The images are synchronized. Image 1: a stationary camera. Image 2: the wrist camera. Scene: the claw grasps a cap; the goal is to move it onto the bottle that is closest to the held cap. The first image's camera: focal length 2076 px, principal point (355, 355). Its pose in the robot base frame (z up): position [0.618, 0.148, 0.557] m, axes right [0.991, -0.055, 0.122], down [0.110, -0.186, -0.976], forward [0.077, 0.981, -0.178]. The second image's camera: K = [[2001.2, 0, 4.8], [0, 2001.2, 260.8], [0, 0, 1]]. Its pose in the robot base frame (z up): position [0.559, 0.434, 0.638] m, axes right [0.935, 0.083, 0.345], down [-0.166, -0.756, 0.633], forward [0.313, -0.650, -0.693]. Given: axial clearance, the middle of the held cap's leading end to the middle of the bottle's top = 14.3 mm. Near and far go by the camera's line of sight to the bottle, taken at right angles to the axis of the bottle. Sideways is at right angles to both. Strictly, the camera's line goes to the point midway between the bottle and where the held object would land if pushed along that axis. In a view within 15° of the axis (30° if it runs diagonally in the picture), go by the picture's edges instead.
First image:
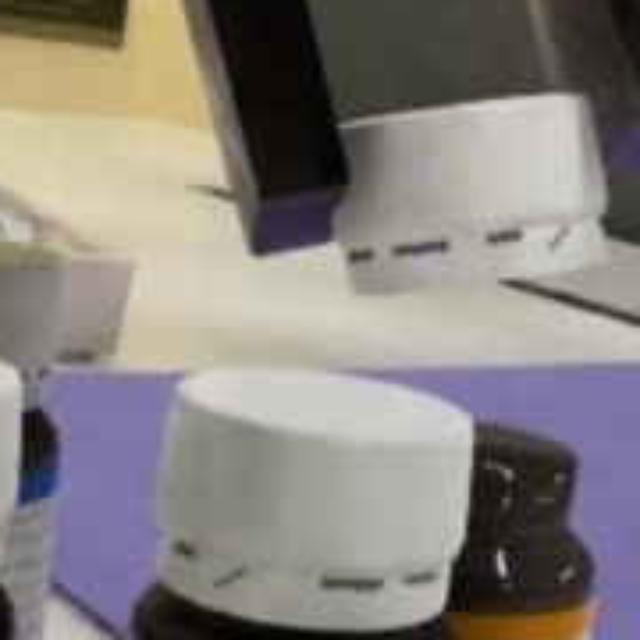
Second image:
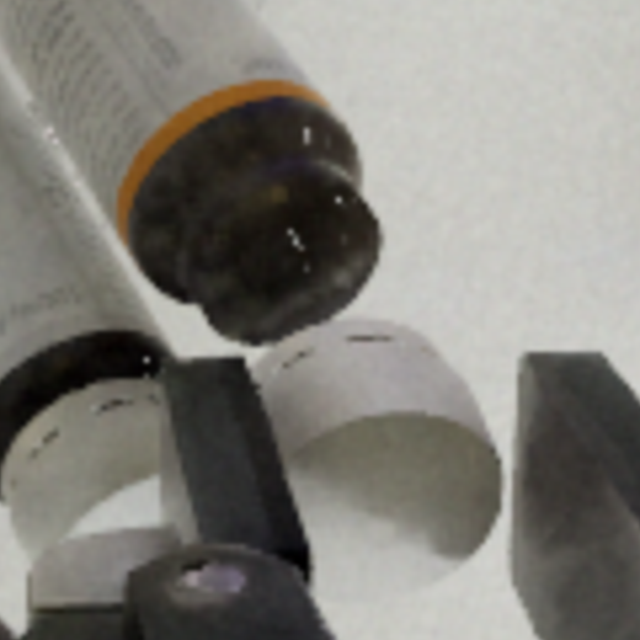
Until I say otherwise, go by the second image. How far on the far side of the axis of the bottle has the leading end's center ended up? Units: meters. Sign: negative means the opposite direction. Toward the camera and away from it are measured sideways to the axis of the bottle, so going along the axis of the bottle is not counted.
0.0022
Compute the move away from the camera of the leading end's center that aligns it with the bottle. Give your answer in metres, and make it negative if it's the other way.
-0.0022
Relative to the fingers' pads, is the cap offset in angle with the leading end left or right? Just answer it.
Left
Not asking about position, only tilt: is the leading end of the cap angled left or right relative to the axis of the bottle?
Right
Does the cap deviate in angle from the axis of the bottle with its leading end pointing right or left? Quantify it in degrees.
Right, 8°
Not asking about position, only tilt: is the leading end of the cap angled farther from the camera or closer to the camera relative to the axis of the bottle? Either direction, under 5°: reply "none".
Farther
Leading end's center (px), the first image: (478, 279)
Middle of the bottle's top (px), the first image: (470, 443)
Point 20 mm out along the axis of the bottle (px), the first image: (502, 206)
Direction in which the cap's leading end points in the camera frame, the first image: [0.14, 0.99, 0.07]
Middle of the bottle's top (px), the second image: (293, 272)
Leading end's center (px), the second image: (341, 411)
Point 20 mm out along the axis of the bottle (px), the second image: (397, 421)
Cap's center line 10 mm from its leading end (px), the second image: (370, 485)
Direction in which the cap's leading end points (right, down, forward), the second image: [-0.11, -0.56, 0.82]
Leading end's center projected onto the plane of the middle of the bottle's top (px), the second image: (270, 306)
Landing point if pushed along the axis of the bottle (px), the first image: (454, 452)
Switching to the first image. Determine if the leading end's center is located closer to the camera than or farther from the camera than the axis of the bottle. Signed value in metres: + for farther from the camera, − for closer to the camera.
-0.0040
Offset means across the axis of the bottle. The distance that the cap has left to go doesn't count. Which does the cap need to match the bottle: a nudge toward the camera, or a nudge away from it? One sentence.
It needs a nudge away from the camera.
